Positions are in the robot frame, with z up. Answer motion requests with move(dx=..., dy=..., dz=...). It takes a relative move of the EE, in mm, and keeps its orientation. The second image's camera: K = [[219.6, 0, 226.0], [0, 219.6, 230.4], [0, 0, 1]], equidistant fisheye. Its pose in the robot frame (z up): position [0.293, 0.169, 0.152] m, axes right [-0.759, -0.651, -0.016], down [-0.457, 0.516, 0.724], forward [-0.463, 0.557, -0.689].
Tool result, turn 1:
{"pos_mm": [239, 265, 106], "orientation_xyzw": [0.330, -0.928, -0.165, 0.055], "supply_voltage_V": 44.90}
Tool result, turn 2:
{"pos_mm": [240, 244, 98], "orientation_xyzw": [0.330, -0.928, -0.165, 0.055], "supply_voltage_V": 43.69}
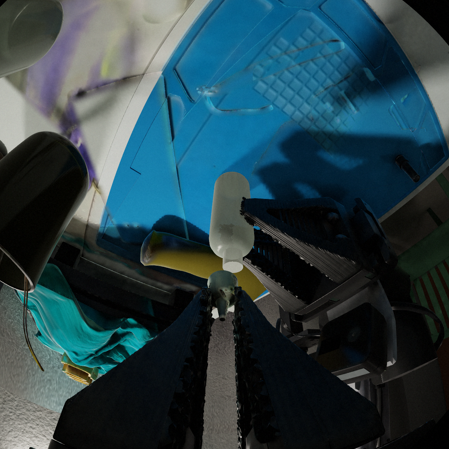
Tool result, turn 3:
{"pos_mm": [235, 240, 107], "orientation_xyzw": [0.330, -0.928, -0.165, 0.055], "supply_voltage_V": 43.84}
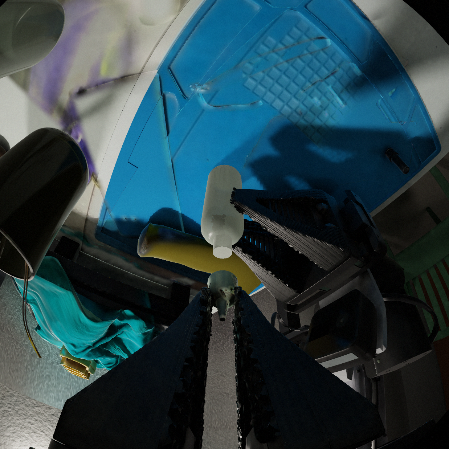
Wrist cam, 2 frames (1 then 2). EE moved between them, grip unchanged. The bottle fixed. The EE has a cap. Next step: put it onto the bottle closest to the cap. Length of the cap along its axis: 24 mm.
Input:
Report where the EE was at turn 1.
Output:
[239, 265, 106]
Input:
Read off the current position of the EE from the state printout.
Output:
[235, 240, 107]
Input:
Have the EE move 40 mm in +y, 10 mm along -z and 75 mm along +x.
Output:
move(dx=75, dy=40, dz=-10)
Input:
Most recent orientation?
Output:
[0.330, -0.928, -0.165, 0.055]
